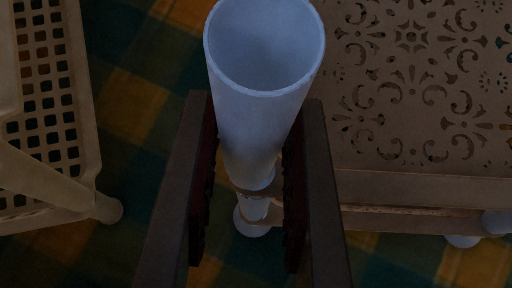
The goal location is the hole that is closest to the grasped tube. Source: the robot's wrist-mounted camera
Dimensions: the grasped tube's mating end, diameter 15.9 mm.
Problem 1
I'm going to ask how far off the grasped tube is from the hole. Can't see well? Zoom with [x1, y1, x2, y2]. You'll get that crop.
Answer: [190, 120, 290, 220]
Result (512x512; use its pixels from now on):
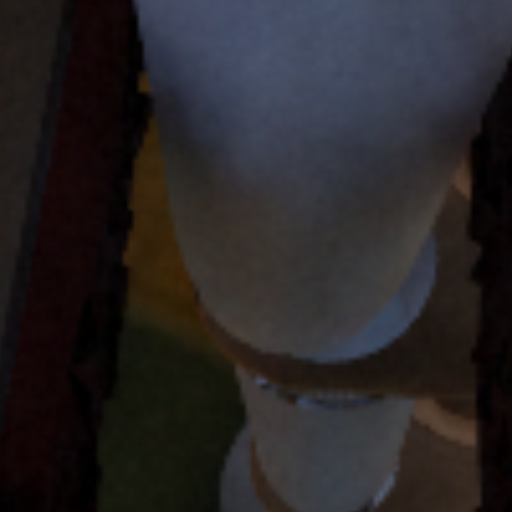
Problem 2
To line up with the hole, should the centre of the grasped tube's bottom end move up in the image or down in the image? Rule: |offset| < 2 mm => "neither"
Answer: neither
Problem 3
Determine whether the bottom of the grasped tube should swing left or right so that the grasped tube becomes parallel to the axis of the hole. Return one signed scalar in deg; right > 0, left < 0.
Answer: 1
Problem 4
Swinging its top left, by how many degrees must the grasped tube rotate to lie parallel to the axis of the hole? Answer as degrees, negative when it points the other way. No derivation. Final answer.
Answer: 1
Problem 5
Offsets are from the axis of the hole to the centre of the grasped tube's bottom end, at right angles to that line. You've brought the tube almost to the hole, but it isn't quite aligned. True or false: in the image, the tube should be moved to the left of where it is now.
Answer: False
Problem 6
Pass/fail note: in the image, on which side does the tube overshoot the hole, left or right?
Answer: Left
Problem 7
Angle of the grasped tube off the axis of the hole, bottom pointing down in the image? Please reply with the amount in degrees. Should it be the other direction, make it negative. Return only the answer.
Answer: -1
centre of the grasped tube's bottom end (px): (293,254)
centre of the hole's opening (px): (327,253)
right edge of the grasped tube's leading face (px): (396,254)
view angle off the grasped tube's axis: 9°
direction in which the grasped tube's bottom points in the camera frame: [-0.04, 0.21, 0.98]
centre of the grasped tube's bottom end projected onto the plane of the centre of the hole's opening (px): (293,259)
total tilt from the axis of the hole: 2°
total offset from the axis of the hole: 0.26 cm
